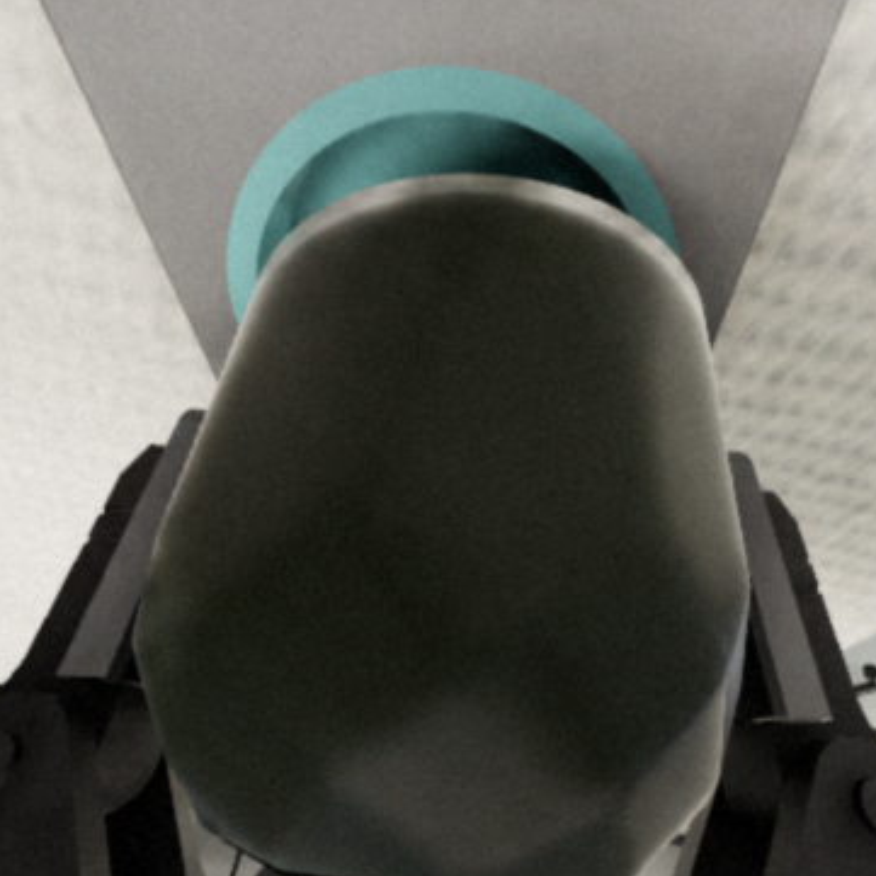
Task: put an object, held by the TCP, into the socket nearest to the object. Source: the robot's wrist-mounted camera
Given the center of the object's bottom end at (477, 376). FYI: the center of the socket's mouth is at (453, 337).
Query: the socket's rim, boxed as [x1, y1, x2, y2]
[256, 110, 651, 467]
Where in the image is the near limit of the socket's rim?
(474, 110)
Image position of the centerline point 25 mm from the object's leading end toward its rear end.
(466, 503)
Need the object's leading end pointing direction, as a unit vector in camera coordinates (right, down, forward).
[0.07, -0.86, 0.50]
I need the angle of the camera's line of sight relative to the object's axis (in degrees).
52.5
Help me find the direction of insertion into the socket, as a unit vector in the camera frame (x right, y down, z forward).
[0.04, -0.69, 0.72]
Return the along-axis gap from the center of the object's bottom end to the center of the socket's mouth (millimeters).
13.9
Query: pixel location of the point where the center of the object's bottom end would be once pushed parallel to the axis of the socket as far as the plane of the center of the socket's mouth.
(480, 335)
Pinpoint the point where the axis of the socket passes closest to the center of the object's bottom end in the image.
(447, 377)
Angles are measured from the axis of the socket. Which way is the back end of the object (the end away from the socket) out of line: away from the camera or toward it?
Away from the camera
